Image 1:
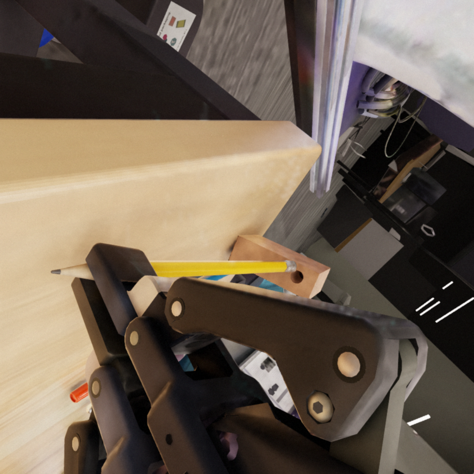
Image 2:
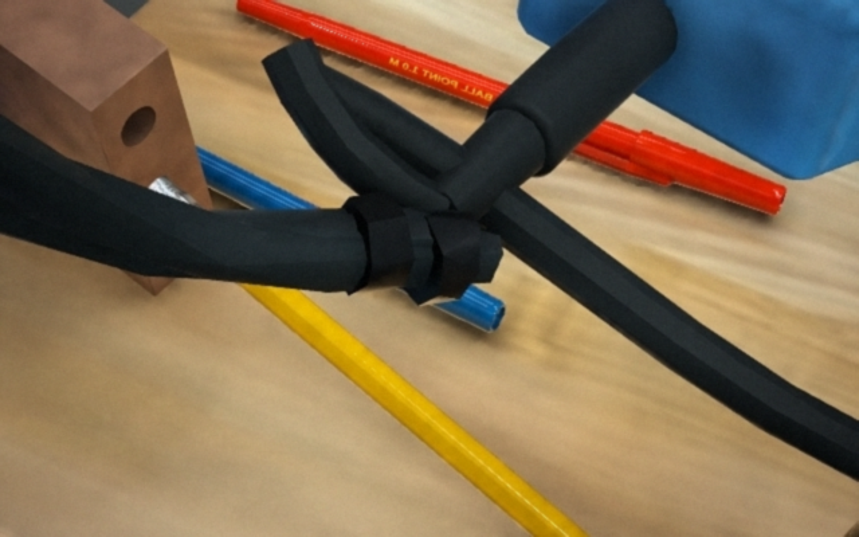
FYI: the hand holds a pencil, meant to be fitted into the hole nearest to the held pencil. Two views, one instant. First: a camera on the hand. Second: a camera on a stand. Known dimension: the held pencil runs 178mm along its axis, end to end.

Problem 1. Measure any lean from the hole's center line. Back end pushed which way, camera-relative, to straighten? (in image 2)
Toward the camera.
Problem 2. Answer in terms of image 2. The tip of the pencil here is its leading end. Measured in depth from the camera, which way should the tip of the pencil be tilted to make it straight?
Away from the camera
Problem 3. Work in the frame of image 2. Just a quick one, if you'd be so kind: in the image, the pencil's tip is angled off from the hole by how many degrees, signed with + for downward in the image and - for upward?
-3°
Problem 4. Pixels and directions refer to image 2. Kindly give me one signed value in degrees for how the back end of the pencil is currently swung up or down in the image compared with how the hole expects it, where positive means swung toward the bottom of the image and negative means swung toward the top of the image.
+3°
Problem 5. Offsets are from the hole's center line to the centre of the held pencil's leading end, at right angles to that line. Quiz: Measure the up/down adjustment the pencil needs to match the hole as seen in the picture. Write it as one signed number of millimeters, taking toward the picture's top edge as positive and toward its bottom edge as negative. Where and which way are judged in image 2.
+8.5 mm
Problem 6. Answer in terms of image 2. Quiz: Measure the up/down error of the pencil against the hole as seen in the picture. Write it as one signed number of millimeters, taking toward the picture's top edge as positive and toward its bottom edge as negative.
-8.5 mm
